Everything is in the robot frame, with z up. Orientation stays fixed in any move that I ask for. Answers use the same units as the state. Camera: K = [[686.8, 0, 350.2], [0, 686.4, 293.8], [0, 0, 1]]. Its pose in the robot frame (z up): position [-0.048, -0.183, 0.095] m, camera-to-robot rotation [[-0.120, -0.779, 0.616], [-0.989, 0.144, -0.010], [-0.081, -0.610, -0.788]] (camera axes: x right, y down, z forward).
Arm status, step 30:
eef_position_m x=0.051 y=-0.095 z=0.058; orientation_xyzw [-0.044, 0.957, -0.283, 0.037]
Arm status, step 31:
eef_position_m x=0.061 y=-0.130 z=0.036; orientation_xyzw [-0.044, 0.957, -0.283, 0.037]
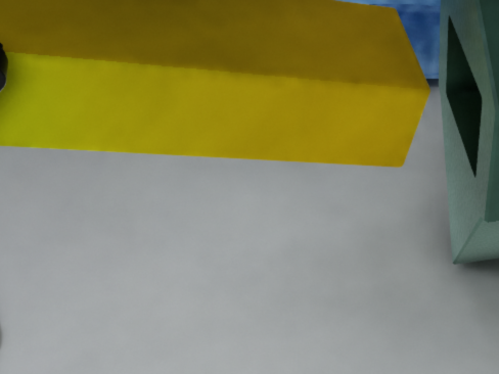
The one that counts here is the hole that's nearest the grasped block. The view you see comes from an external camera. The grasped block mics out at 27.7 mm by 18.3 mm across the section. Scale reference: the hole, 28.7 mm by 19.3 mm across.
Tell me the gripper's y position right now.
-0.130 m
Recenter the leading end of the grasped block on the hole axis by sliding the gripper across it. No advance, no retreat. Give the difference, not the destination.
x=-0.001 y=0.000 z=-0.004
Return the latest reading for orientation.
[-0.044, 0.957, -0.283, 0.037]
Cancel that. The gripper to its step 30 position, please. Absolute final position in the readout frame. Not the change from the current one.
x=0.051 y=-0.095 z=0.058
